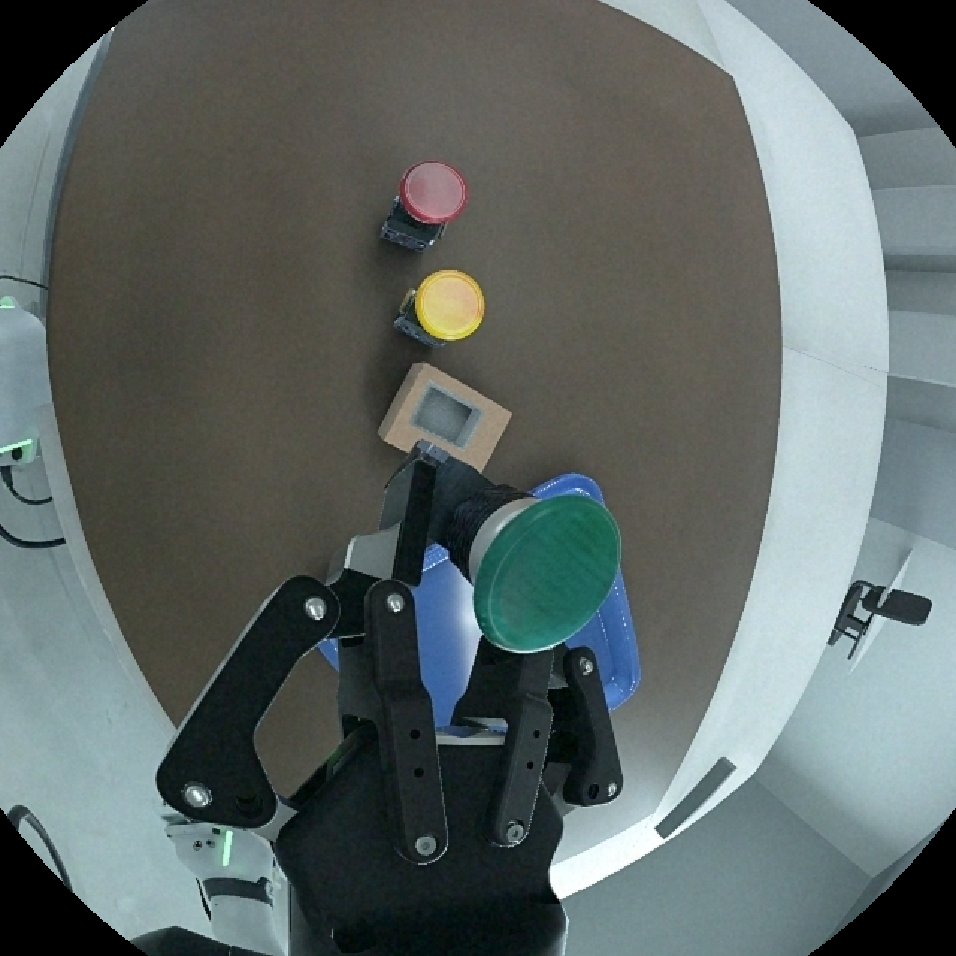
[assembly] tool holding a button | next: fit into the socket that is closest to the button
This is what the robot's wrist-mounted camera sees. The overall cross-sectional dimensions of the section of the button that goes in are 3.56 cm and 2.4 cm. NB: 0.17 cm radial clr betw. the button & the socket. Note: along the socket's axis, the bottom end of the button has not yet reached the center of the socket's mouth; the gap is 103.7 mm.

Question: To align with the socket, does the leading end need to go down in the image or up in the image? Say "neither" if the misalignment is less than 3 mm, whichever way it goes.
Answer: Up

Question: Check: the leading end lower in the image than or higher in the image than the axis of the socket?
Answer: Lower

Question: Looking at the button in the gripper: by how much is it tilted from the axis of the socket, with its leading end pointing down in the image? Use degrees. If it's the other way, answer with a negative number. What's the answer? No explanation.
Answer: -1

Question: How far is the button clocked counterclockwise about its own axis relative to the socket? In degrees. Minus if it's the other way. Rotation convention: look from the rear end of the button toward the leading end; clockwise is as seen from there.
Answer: -11

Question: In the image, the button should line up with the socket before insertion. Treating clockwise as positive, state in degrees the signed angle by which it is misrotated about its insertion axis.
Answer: +11°
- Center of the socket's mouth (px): [447, 416]
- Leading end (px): [434, 489]
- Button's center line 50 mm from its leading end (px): [496, 539]
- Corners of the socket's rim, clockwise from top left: [431, 383], [481, 411], [462, 448], [410, 422]
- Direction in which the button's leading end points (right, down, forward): [-0.43, -0.25, 0.87]
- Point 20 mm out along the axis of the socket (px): [456, 420]
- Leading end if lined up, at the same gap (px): [518, 443]
